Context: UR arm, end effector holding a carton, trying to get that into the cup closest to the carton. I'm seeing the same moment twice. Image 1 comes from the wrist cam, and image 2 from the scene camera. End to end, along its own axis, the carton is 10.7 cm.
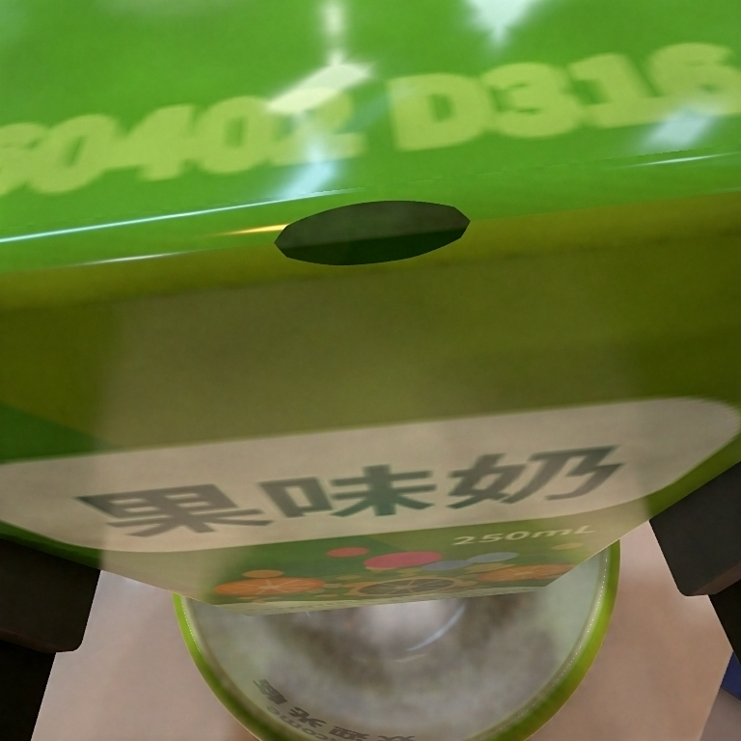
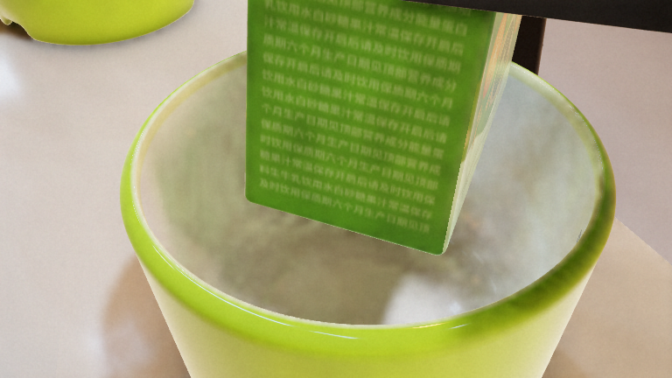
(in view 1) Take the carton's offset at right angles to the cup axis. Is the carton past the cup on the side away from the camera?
No

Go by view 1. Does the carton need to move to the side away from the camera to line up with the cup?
Yes

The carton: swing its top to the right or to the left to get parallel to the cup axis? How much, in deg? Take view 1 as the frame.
1° left

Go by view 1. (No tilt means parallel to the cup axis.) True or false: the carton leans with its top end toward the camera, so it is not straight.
True

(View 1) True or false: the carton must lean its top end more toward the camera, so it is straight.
False

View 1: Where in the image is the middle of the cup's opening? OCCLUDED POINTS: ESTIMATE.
(383, 496)

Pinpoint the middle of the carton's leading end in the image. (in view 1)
(384, 508)

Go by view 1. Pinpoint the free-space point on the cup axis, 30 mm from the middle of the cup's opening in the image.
(370, 440)

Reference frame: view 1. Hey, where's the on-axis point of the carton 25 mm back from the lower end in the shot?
(377, 472)

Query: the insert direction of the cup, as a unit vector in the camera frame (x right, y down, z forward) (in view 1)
[0.11, 0.58, 0.81]

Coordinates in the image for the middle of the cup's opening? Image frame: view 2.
(366, 151)

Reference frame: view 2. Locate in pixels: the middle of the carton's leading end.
(386, 140)

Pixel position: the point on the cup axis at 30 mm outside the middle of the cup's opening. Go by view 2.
(367, 36)

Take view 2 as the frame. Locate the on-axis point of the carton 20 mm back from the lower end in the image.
(396, 63)

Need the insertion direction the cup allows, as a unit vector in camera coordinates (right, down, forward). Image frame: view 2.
[0.01, 0.76, 0.65]

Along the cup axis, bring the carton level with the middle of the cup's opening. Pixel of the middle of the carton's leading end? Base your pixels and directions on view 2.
(385, 154)

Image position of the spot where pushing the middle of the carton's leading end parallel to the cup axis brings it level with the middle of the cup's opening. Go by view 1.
(385, 514)

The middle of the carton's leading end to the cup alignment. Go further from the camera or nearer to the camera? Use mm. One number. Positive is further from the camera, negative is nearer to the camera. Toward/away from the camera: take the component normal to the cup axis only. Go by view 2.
1.1
